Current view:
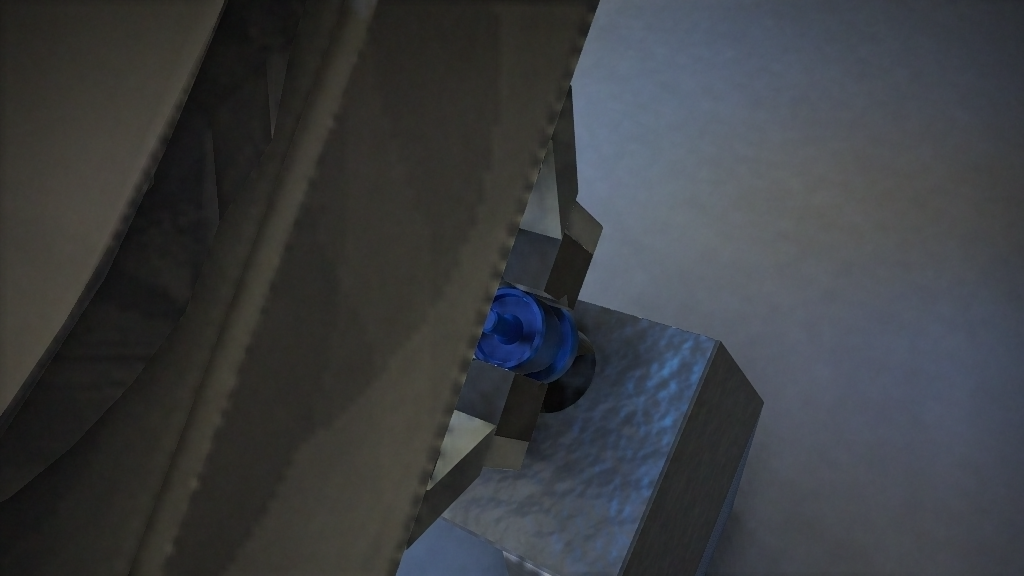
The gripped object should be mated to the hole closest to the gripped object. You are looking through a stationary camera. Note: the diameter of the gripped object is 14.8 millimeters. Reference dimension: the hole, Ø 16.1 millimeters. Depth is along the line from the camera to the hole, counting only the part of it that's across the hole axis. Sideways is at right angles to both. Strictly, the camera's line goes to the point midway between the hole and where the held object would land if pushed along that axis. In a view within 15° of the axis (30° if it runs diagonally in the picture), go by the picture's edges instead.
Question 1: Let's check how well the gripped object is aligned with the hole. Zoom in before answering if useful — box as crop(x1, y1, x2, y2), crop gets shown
crop(440, 240, 670, 470)
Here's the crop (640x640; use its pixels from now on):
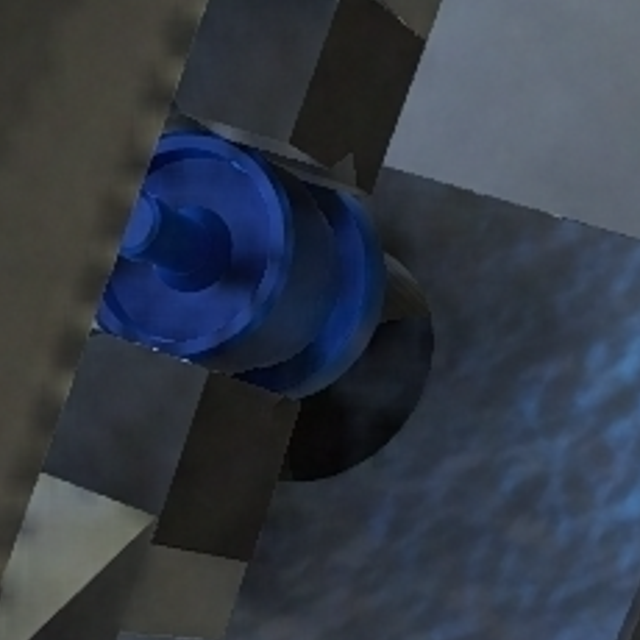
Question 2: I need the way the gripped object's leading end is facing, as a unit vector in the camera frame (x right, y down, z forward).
[0.38, 0.22, 0.90]
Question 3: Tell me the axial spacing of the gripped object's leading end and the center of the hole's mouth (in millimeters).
3.3
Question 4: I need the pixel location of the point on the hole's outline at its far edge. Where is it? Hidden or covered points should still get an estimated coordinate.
[235, 288]
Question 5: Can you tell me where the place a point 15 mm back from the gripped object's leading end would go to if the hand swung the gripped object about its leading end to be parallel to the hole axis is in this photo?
[167, 188]
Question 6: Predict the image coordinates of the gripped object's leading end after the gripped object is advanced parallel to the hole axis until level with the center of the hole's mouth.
[299, 305]
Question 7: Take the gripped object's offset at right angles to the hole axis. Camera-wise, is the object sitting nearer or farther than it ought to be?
farther
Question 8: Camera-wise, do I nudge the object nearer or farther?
nearer
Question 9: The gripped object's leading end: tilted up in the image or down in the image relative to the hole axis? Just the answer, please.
Up
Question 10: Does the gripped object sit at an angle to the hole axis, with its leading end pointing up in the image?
Yes
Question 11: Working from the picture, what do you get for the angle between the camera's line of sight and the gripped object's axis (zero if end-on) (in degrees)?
23
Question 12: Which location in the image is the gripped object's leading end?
[277, 286]
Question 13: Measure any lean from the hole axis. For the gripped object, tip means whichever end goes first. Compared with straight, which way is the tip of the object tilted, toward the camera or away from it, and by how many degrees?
Away from the camera, 12°
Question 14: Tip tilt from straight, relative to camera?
12° away from the camera.
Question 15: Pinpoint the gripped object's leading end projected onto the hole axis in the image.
[292, 339]
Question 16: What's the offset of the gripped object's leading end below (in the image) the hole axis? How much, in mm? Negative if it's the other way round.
-1.9
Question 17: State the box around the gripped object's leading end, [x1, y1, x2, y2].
[170, 170, 388, 404]
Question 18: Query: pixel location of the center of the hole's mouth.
[314, 358]
